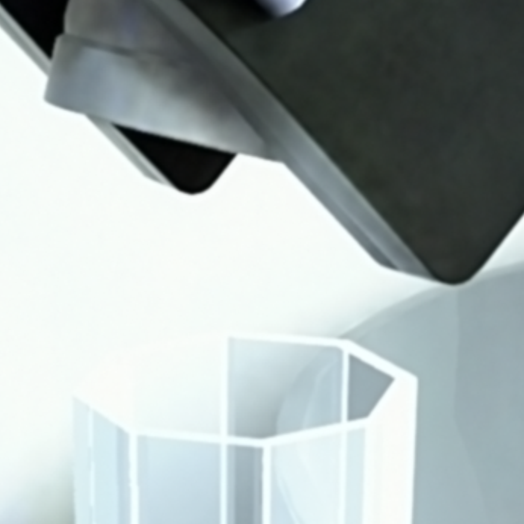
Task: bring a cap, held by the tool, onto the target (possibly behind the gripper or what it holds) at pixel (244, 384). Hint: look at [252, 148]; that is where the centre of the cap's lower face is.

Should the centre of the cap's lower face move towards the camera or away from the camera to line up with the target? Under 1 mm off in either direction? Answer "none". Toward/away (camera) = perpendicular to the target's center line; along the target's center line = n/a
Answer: none
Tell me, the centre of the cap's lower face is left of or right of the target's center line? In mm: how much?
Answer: 0 mm
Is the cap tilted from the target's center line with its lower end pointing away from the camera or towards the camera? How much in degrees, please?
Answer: 11° towards
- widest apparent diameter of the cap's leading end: 430 px
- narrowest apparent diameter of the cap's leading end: 20 px
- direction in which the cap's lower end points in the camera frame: [-0.21, 0.93, 0.29]
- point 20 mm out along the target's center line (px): [248, 123]
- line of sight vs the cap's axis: 87°
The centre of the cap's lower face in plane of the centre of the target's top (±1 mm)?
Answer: no
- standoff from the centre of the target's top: 18 mm
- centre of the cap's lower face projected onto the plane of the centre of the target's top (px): [248, 385]
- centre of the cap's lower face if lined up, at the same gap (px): [248, 147]
